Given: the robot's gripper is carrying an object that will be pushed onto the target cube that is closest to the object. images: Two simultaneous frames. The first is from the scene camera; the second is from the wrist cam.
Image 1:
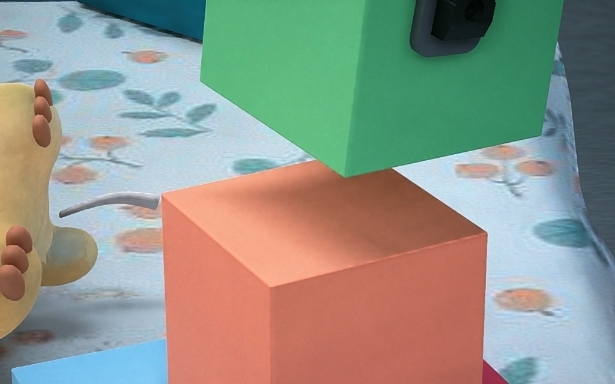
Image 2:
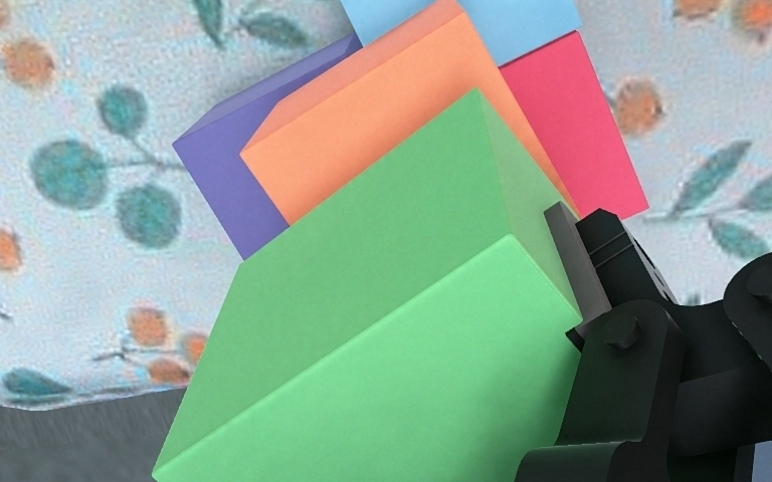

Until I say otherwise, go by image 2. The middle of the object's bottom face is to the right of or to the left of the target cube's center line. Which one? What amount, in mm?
Right, 4.5 mm
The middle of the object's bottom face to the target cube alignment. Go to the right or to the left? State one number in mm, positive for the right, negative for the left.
-4.5
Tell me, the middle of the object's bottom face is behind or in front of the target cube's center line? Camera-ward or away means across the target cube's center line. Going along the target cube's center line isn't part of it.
Behind
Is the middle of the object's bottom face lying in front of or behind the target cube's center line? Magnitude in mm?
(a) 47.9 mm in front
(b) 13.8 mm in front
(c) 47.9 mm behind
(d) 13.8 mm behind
d
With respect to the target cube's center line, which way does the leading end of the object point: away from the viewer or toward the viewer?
Toward
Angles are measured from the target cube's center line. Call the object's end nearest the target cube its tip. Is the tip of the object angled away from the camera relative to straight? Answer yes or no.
no
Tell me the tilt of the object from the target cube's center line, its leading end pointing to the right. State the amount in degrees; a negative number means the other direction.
1
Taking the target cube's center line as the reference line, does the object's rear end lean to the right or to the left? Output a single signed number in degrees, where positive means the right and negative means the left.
-1
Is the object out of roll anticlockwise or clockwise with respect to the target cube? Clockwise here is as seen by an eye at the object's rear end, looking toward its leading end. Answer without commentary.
Anticlockwise
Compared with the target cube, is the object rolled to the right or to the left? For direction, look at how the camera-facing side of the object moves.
Left
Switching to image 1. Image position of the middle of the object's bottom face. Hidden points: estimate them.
(368,108)
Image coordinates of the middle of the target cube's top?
(320,211)
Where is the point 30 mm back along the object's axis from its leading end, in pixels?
(380,10)
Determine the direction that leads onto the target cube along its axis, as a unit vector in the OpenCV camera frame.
[0.00, 0.91, 0.41]
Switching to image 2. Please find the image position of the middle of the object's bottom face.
(443,285)
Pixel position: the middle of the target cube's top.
(417,194)
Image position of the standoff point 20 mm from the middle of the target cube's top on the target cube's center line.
(418,219)
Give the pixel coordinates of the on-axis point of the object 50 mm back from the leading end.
(451,422)
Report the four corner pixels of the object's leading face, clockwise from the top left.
(237,265), (476,85), (647,305), (417,442)
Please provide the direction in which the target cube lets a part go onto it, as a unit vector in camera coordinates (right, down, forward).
[0.02, -0.37, 0.93]
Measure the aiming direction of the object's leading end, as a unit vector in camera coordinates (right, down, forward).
[0.04, -0.46, 0.89]
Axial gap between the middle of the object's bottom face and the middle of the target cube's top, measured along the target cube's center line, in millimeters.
30.0 mm
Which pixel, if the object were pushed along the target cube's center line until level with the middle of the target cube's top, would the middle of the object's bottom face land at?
(438,240)
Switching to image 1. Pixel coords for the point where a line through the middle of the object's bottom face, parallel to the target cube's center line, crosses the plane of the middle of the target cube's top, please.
(367,204)
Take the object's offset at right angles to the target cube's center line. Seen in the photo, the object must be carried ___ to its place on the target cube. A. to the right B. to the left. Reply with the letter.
B
